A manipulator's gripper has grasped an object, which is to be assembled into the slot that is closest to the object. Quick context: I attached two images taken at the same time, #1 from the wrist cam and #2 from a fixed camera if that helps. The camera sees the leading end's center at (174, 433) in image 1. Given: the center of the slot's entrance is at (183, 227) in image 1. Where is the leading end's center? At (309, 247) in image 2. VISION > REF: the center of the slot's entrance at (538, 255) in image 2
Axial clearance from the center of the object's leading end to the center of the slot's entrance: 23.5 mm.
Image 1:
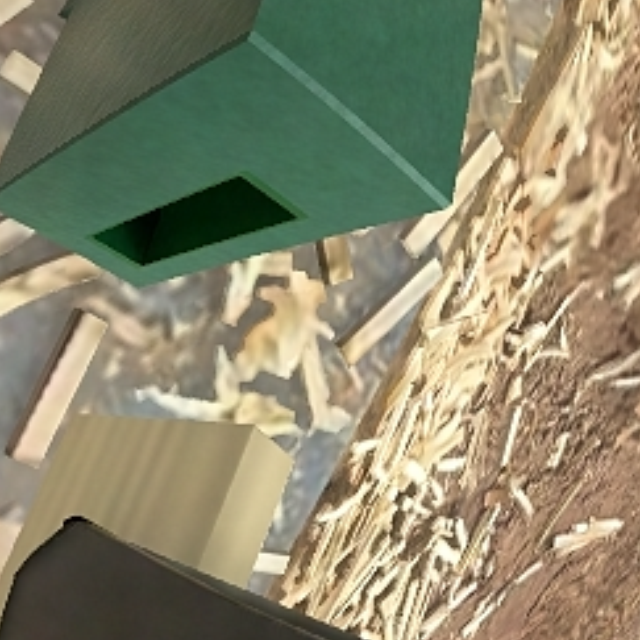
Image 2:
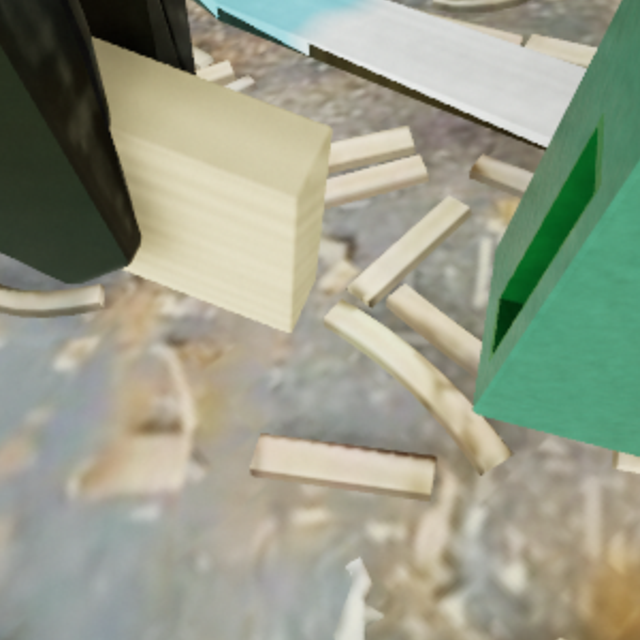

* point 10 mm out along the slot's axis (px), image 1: (158, 300)
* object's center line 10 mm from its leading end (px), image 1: (140, 513)
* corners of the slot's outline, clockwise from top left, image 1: (90, 236), (239, 175), (299, 218), (141, 266)
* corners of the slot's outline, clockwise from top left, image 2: (598, 124), (594, 193), (492, 355), (500, 297)
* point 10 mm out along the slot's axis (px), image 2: (448, 230)
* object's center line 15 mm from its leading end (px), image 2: (169, 194)
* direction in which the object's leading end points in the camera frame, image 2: [0.93, 0.36, -0.01]
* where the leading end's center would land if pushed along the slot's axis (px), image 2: (534, 307)
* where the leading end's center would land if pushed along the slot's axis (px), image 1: (231, 255)
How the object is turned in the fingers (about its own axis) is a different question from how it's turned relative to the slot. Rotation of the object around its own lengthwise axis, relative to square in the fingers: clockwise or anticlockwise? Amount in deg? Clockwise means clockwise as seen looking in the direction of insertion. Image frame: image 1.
clockwise, 7 degrees
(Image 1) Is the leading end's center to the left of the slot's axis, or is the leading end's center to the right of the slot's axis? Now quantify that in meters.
right, 0.0065 m
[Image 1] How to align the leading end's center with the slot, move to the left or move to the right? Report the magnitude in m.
left, 0.0065 m
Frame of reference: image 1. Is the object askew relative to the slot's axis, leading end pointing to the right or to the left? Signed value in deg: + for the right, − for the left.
5
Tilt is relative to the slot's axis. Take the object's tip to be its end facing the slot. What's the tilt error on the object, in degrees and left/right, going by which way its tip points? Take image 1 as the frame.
5° right
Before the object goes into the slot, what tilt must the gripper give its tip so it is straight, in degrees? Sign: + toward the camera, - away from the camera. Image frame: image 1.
+4°
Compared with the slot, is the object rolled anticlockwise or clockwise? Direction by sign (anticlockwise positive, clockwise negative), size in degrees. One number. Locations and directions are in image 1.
-8
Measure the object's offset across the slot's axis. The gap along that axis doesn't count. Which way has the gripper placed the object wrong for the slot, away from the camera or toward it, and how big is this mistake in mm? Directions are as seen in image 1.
Away from the camera, 3.2 mm.
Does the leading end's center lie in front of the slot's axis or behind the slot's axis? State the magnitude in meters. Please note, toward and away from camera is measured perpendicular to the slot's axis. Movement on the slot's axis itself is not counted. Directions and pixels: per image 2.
in front, 0.0049 m
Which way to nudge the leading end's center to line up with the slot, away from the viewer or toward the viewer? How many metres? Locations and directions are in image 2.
away, 0.0049 m
